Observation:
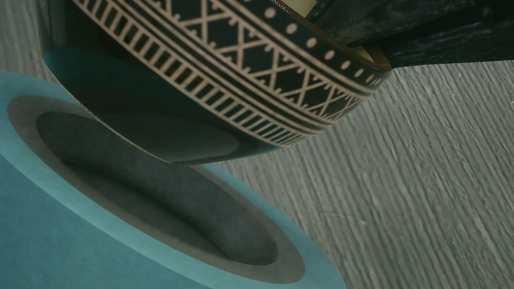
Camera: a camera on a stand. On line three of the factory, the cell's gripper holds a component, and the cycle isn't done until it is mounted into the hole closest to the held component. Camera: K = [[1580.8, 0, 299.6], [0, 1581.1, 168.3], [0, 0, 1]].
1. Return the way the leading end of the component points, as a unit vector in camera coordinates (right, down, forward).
[-0.62, 0.76, 0.17]
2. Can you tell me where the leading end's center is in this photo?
(114, 109)
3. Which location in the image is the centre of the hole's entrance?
(159, 186)
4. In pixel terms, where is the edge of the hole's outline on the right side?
(278, 255)
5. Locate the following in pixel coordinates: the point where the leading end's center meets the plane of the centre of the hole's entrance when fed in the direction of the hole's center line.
(90, 151)
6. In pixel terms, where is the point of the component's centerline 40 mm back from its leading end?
(198, 2)
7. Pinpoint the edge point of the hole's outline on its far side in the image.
(173, 156)
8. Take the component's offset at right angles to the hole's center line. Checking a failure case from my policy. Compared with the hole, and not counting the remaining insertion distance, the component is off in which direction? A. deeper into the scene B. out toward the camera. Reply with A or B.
B
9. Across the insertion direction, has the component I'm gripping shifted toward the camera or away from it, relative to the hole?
It has shifted toward the camera.
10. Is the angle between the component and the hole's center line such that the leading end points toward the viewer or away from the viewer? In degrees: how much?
Toward, 1 degree
